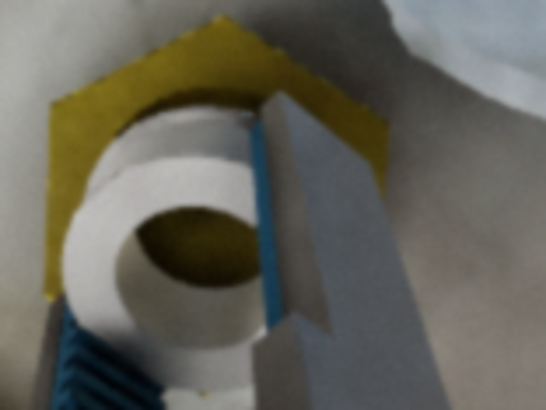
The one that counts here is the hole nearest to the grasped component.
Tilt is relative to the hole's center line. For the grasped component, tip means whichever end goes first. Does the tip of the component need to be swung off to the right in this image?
No.

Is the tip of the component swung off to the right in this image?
Yes.

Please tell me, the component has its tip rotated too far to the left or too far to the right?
Too far to the right.

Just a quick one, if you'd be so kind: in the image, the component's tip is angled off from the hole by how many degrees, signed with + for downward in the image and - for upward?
-19°
